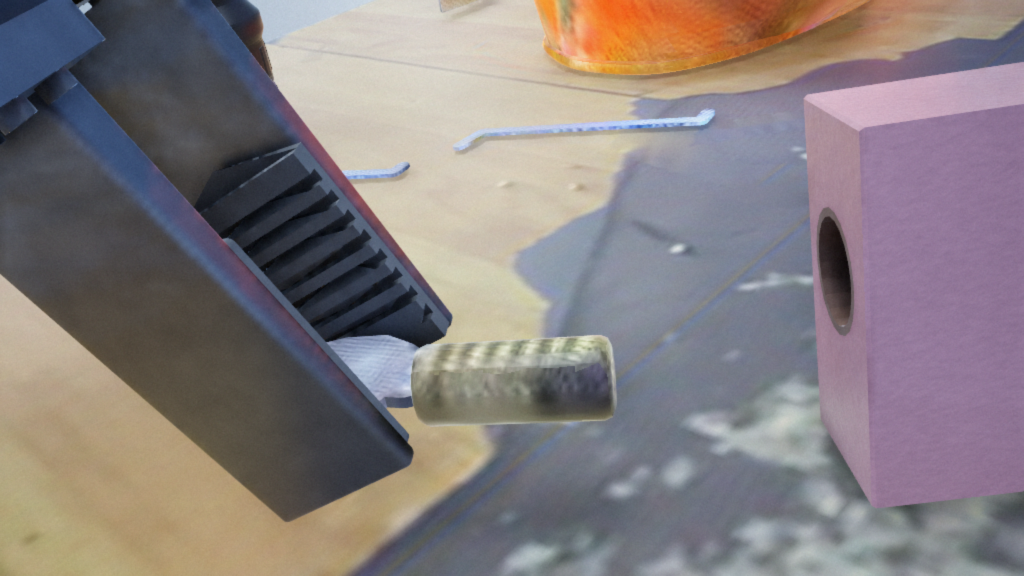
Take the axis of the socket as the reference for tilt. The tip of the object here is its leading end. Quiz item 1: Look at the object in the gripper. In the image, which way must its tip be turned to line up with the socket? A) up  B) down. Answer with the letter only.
A
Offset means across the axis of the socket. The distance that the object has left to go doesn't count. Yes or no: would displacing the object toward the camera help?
No
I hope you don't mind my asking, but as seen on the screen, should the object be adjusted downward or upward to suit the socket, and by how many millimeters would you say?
Upward, 11 mm
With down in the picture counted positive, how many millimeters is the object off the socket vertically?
11 mm
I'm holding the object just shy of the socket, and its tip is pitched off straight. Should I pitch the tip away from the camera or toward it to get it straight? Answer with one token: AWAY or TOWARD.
AWAY
